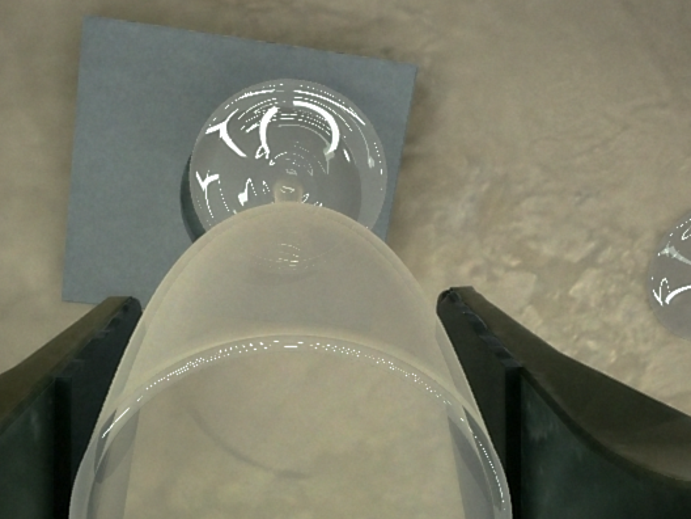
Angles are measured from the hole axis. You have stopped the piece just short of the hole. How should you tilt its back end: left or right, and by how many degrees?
Right, 7.1°
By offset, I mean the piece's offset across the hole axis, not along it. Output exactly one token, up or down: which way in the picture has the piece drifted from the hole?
up
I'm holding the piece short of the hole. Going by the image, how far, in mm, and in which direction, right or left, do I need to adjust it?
3.3 mm, left
